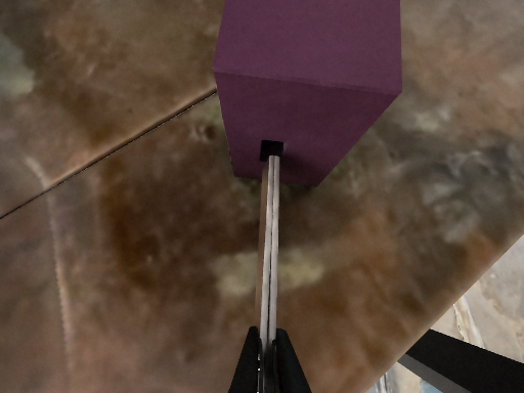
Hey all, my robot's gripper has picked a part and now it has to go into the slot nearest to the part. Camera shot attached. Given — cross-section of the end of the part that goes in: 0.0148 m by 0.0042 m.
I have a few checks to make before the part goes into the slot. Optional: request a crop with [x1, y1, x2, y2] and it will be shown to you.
[170, 100, 380, 310]
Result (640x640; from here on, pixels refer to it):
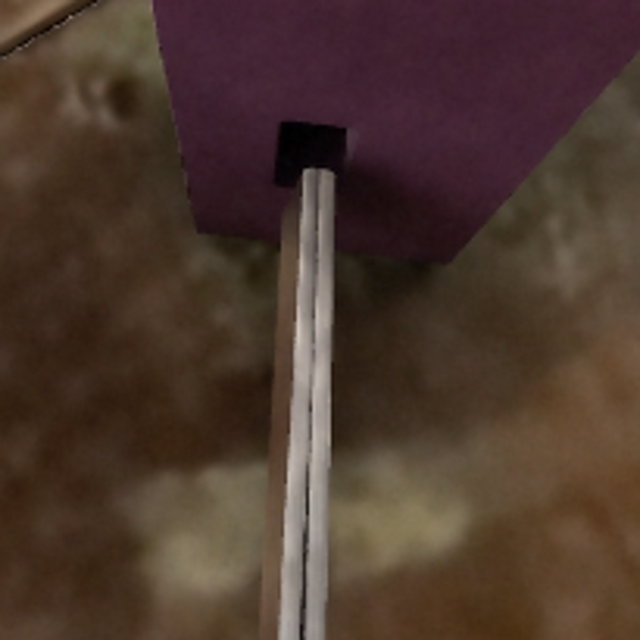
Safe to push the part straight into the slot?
Not yet. Tilt the part's rear end 4° left, pivoting on its leading end. Turn it 8° counterclockwise, as seen from its rear end. Shift the part 2.5 mm towards the camera. Then guide it straight in.
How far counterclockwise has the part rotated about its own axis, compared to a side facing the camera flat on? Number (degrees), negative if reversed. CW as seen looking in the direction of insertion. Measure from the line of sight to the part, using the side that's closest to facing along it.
-11
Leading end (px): (307, 190)
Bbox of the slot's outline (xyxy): [272, 119, 360, 195]
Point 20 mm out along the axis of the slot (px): (294, 314)
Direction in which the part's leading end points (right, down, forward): [0.05, -0.96, 0.27]
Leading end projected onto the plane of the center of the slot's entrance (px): (310, 168)
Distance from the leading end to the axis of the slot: 2.5 mm
